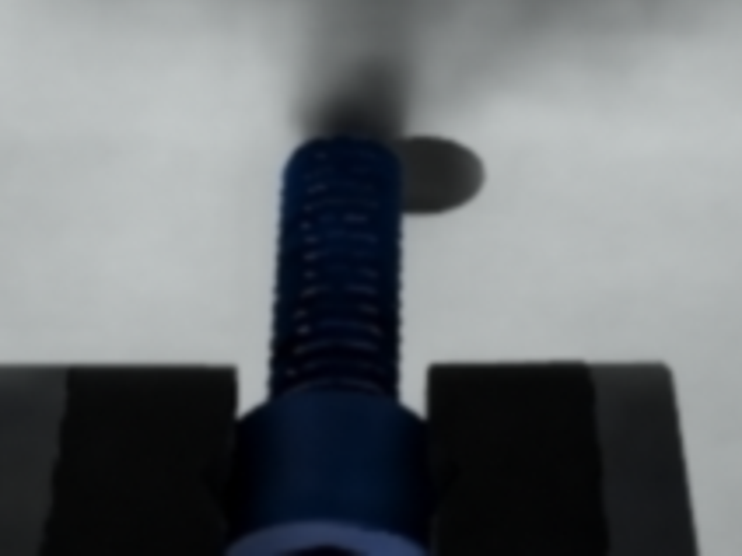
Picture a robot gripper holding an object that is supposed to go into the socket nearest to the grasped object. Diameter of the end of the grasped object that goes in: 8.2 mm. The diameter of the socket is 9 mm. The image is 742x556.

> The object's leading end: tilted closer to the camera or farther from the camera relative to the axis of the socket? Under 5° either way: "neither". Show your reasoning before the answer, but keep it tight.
Leading end at [342, 167]
20 mm back along its center line: [331, 438]
If it were straight, that would be at [334, 440]
The difference has a component of 1.9 px closer to the camera
At about 8.51 px/mm, that's 1.9 / 8.51 = 0.2 mm
Its tail end leans asin(0.2 / 20) = 1° that way, so its leading end points farther from the camera
=> neither
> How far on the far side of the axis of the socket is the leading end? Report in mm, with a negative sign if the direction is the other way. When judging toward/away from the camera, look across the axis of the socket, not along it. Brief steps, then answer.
Leading end at [342, 167], socket at [421, 177]
Gap along the axis ≈ 2.4 mm
Pushed straight in, it lands at [343, 138]
Its miss has a component of 39.0 px closer to the camera
Scale that way ≈ 8.66 px/mm
Offset = 39.0 / 8.66 = 4.5 mm
=> -4.5
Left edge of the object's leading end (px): [282, 167]
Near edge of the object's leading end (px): [342, 129]
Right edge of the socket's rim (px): [484, 177]
